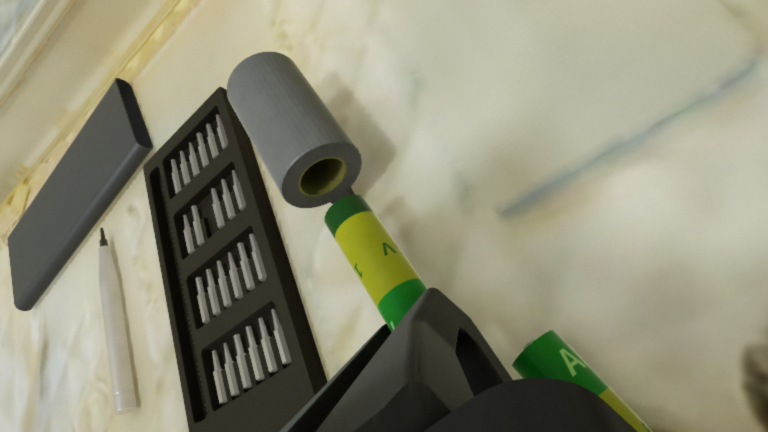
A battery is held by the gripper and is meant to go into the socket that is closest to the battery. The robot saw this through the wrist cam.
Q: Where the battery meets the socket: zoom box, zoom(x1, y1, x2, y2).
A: zoom(270, 90, 510, 330)
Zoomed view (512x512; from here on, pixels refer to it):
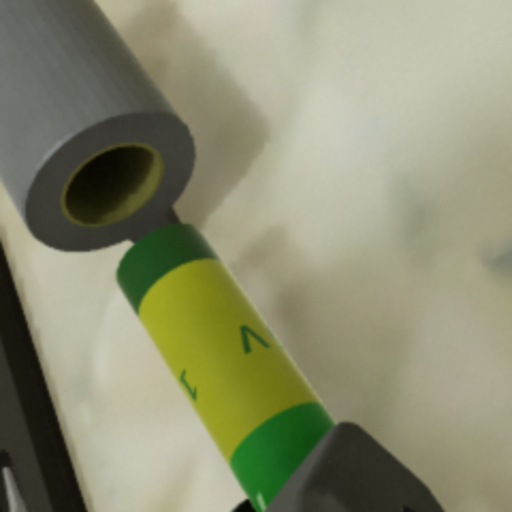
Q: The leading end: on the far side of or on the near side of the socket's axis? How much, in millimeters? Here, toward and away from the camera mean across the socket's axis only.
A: 3.3 mm to the far side
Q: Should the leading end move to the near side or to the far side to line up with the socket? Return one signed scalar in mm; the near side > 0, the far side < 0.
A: 3.3
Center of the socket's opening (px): (113, 186)
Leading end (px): (160, 258)
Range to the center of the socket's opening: 14.4 cm
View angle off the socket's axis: 51.6°
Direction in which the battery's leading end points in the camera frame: [-0.50, -0.70, 0.52]
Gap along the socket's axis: 12.5 mm
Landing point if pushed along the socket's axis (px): (121, 197)
